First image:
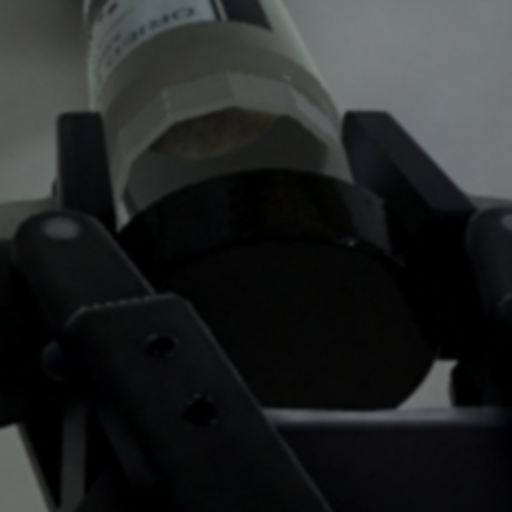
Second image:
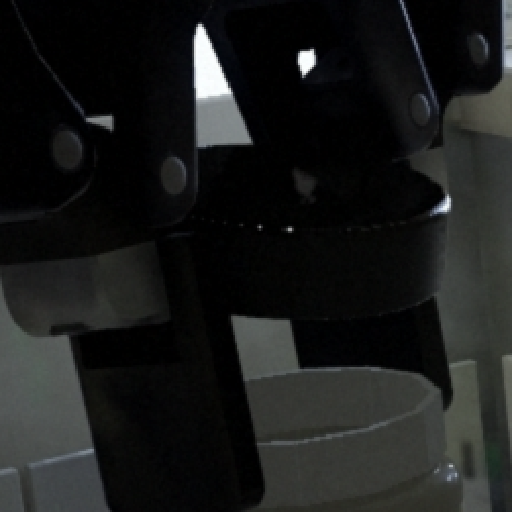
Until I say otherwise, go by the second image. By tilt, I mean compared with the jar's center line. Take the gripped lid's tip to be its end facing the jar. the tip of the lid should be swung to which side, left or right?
right
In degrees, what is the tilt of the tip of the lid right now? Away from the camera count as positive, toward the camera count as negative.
+5.6°
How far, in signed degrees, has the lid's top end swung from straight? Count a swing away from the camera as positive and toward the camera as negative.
-5.6°
